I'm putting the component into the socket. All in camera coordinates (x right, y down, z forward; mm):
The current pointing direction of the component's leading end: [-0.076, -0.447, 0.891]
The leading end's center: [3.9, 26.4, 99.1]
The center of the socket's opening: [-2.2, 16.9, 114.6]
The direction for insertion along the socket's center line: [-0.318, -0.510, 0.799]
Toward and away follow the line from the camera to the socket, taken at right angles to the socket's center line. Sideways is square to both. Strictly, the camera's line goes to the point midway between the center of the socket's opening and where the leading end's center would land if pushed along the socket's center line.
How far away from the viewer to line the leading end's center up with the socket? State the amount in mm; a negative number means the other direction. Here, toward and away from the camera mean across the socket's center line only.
0.3
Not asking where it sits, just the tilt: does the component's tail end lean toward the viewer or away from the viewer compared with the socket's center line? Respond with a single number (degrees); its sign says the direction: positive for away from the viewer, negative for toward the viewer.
-10
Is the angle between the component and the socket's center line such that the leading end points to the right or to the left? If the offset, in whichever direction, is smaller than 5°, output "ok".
Right
